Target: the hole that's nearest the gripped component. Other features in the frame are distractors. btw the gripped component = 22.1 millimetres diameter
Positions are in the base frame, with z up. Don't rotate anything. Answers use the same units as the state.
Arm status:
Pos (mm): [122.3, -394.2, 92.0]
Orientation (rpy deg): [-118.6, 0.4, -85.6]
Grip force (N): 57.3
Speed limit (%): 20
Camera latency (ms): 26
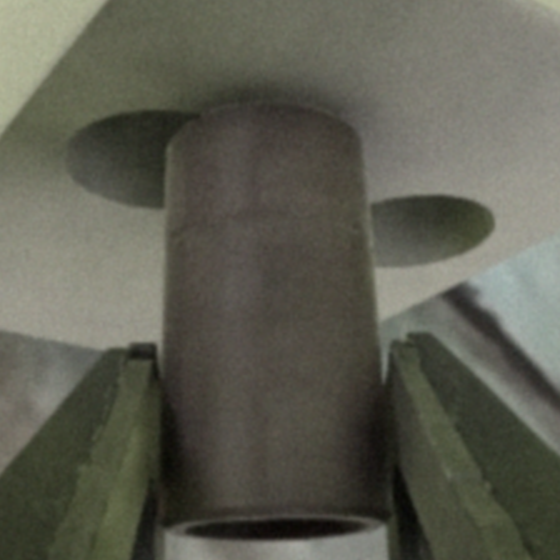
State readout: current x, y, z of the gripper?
[122.3, -394.2, 92.0]

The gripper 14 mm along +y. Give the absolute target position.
[122.3, -380.2, 92.0]
